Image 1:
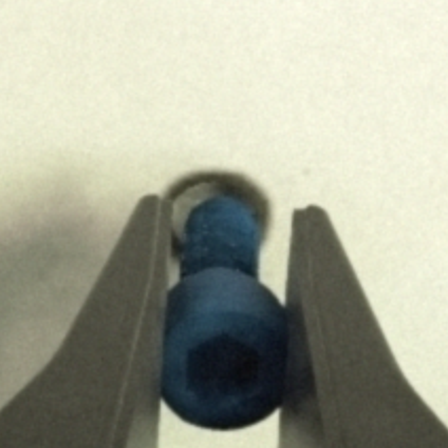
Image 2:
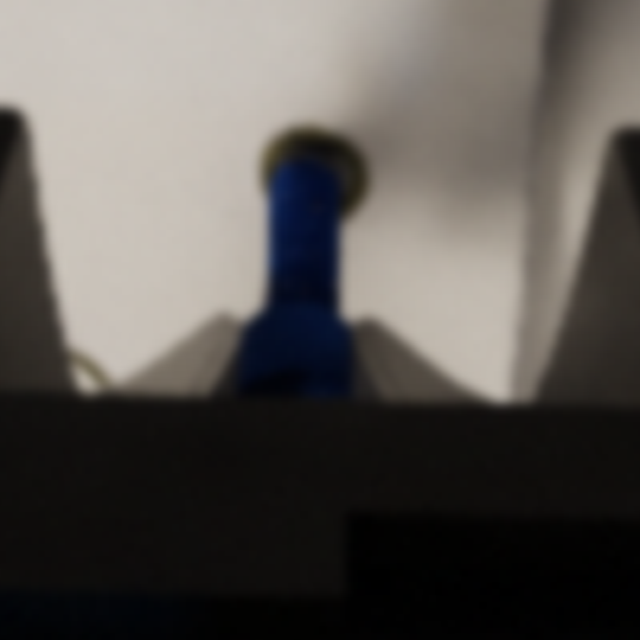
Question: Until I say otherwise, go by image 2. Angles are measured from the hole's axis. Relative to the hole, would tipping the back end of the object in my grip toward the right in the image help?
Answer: No
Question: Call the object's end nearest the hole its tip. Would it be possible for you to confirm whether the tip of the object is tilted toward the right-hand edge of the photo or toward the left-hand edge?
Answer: It is tilted toward the left-hand edge.
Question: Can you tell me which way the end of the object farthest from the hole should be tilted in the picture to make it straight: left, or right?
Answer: Left
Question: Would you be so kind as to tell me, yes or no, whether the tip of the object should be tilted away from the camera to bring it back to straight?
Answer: Yes
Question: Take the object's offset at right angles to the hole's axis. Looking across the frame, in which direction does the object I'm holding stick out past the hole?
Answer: To the left.
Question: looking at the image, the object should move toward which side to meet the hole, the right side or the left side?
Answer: the right side
